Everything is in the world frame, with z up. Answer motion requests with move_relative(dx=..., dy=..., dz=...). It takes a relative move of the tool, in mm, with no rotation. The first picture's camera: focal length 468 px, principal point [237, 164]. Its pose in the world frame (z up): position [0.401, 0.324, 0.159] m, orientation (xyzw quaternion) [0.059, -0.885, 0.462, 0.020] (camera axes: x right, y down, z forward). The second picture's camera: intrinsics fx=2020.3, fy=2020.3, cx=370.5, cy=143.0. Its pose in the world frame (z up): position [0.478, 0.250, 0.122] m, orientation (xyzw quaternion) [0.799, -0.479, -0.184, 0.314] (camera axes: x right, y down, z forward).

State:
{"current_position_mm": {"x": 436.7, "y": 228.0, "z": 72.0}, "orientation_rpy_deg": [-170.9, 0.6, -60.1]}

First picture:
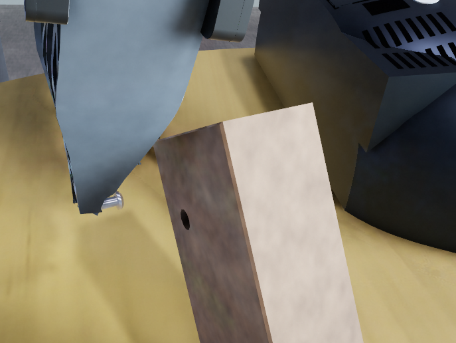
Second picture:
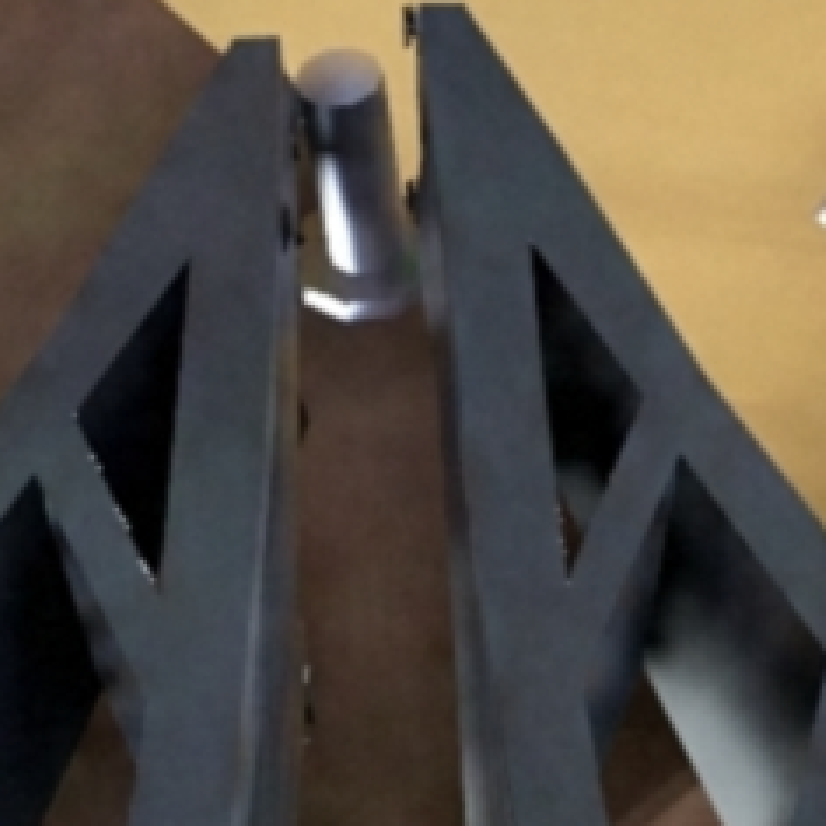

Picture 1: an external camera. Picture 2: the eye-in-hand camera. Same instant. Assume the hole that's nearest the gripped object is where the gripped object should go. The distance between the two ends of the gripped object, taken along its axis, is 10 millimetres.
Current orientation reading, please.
[-170.9, 0.6, -60.1]

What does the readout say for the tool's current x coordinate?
436.7

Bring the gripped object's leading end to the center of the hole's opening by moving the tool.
move_relative(dx=-17.2, dy=-2.7, dz=-7.1)
